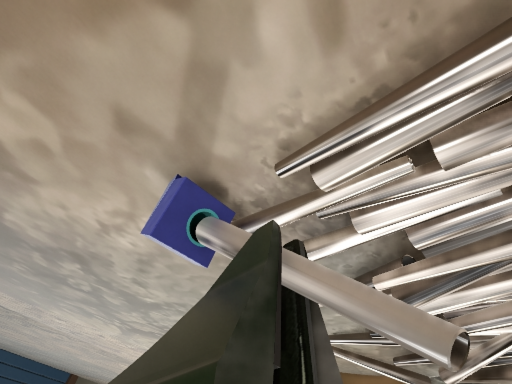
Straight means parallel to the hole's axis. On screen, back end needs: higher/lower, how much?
Higher, 8°
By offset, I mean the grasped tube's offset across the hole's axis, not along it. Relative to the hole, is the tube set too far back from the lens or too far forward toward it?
Too far back from the lens, 3.1 mm.
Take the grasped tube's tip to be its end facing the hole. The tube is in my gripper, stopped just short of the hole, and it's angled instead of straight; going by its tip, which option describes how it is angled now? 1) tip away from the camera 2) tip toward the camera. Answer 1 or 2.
1
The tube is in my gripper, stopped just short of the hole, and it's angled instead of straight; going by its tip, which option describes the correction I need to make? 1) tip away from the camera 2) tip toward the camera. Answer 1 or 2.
2
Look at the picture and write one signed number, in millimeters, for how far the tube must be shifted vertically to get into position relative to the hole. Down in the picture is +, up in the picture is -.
-2.1 mm
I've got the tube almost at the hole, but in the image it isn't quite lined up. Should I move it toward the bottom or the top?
top
